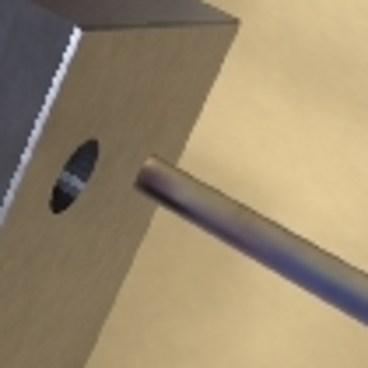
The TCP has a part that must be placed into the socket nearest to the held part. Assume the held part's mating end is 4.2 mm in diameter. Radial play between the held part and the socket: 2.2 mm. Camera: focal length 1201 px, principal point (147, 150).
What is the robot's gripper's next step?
Shift the part 4 mm down in the image and 3 mm farther from the camera. Then guide it straight in.
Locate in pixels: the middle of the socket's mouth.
(75, 176)
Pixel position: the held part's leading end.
(145, 172)
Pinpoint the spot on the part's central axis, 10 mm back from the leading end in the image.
(232, 223)
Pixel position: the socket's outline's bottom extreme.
(54, 213)
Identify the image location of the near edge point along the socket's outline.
(62, 169)
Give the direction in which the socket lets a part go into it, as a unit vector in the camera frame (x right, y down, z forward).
[-0.84, -0.46, 0.29]
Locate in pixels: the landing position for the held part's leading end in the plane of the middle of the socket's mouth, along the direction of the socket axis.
(84, 139)
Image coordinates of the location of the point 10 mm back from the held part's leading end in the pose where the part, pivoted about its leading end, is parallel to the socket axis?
(233, 222)
